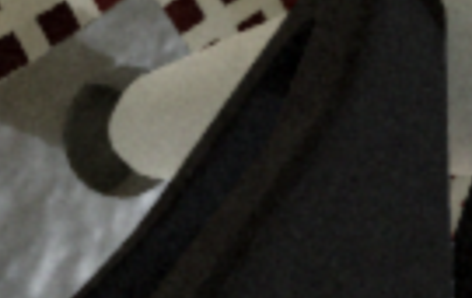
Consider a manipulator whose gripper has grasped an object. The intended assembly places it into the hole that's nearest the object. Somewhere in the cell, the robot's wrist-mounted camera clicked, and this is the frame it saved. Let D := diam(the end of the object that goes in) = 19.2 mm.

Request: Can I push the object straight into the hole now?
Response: Not yet. Shift the object 3.3 mm left. Then slide it straight in.
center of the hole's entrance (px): (126, 130)
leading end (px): (145, 127)
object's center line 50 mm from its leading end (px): (220, 110)
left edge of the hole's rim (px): (63, 128)
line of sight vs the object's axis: 13.6°
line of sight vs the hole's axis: 12.4°
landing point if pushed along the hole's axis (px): (142, 127)
